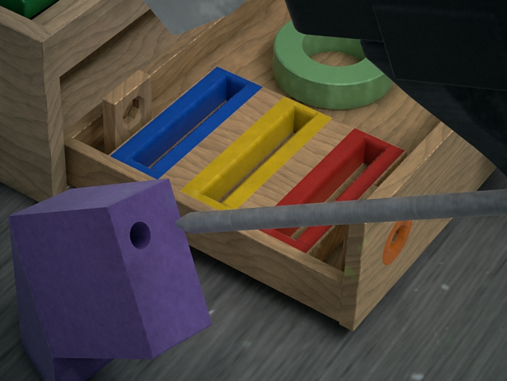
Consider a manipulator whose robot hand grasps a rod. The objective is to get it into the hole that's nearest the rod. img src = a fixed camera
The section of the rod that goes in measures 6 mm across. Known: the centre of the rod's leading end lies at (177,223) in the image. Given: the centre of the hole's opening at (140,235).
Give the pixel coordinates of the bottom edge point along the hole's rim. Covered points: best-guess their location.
(141,249)

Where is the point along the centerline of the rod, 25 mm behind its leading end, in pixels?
(239,219)

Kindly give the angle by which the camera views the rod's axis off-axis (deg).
43

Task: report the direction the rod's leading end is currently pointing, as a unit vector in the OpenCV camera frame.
[-0.72, 0.06, 0.69]

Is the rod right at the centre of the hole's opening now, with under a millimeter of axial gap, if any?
No

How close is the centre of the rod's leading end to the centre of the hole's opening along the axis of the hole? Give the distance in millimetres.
19 mm

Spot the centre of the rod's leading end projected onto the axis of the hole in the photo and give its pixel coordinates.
(183,232)

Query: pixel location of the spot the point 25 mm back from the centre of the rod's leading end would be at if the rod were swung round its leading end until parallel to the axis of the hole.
(238,219)

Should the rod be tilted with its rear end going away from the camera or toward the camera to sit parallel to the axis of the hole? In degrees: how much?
0 deg

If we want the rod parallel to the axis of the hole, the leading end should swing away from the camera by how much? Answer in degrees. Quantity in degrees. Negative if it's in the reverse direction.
0

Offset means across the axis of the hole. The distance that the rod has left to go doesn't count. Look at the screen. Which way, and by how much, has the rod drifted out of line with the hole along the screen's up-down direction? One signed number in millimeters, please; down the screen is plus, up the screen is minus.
-3 mm

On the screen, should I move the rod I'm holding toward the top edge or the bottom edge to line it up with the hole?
bottom

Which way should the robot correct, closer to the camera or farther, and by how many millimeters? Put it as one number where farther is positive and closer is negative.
+2 mm

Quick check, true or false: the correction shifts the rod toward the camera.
False

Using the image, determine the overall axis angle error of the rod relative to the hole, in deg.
0
